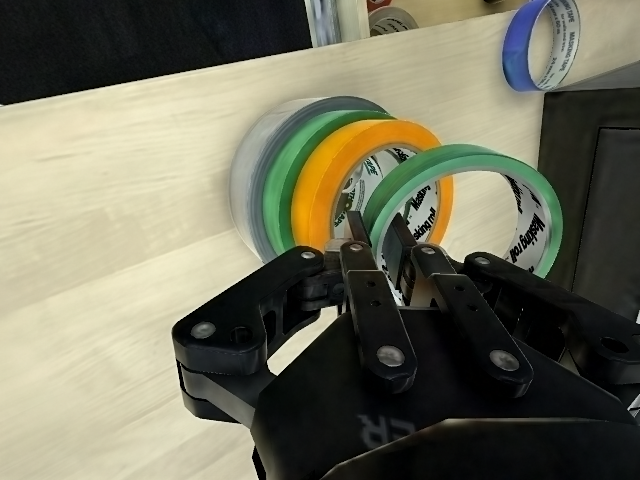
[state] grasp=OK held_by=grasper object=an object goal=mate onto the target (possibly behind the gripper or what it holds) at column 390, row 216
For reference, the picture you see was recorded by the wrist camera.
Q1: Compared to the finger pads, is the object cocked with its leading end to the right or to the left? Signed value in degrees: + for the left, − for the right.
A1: 0.0

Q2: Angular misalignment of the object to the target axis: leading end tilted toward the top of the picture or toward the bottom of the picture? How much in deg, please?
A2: up, 14.7°

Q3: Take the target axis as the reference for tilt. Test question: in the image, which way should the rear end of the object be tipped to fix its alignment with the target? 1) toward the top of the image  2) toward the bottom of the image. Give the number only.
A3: 1

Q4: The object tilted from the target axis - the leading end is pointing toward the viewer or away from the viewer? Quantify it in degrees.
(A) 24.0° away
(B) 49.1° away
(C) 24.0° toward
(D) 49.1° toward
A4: A

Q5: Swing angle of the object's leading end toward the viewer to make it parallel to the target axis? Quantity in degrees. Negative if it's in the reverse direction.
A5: 24.0

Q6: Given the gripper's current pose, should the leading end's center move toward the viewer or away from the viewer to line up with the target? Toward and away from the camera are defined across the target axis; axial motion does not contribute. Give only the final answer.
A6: toward
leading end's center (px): [444, 230]
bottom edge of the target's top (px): [356, 298]
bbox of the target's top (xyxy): [309, 119, 453, 298]
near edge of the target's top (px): [315, 188]
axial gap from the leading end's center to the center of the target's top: 28.3 mm
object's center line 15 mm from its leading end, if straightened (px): [467, 239]
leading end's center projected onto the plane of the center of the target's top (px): [408, 217]
